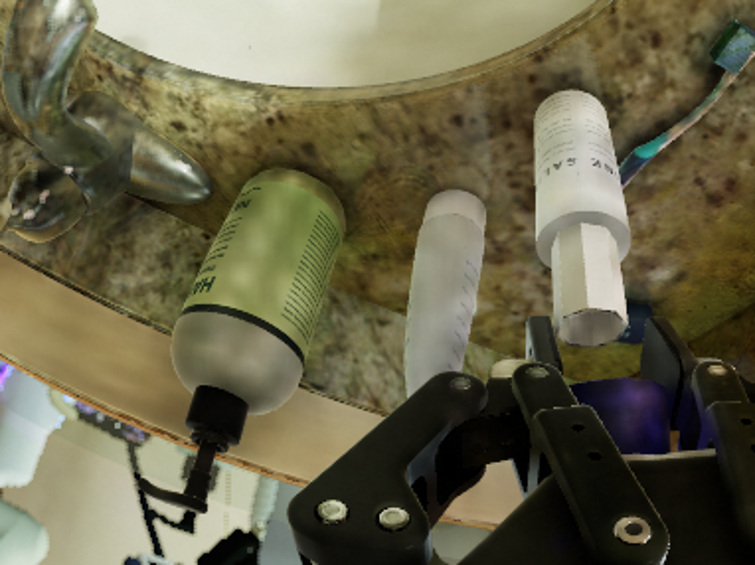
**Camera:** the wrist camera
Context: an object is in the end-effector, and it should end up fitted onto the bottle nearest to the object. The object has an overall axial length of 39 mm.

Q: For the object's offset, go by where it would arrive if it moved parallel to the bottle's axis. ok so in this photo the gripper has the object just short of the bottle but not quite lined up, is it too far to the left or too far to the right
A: too far to the right
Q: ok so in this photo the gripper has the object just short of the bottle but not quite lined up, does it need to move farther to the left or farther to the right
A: farther to the left
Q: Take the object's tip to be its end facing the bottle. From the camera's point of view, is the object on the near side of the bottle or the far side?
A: The far side.
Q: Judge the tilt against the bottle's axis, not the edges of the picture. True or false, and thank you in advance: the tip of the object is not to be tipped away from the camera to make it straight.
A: False
